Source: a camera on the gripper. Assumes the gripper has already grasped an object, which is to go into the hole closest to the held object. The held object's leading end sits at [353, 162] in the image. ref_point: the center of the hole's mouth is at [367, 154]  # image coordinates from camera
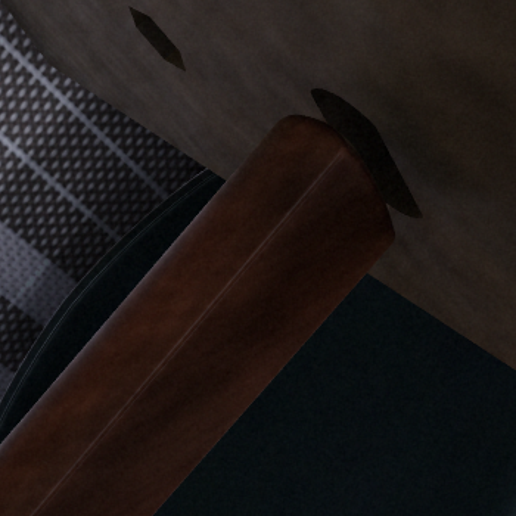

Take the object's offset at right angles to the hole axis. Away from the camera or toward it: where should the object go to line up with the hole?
Away from it
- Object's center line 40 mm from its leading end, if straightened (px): [51, 460]
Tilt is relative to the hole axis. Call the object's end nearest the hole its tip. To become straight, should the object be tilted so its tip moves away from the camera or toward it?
It should be tilted so its tip moves toward the camera.
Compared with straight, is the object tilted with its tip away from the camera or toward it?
It's tilted with its tip away from the camera.
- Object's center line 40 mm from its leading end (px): [76, 483]
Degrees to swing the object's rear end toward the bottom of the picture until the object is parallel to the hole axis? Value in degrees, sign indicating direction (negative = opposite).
-4
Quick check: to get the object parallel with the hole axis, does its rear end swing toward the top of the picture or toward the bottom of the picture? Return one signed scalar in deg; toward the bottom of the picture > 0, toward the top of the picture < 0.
-4
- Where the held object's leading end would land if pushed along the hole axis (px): [381, 135]
